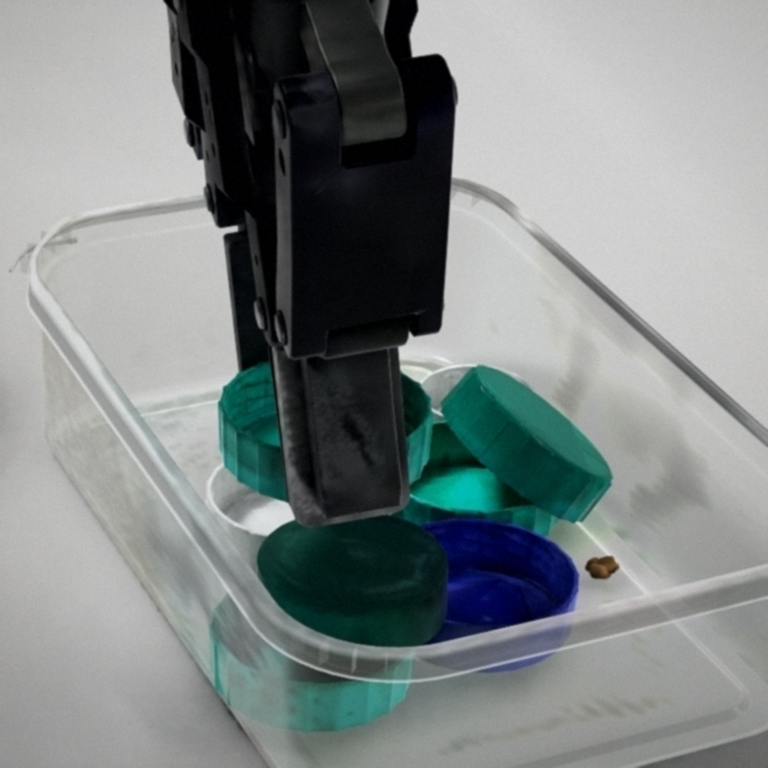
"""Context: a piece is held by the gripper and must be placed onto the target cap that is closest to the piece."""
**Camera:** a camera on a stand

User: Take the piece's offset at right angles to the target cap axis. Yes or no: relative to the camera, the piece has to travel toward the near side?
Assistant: No
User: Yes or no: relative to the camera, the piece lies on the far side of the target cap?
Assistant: No
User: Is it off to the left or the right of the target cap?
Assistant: left
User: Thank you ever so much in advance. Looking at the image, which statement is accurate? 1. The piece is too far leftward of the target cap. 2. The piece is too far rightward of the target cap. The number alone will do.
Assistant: 1
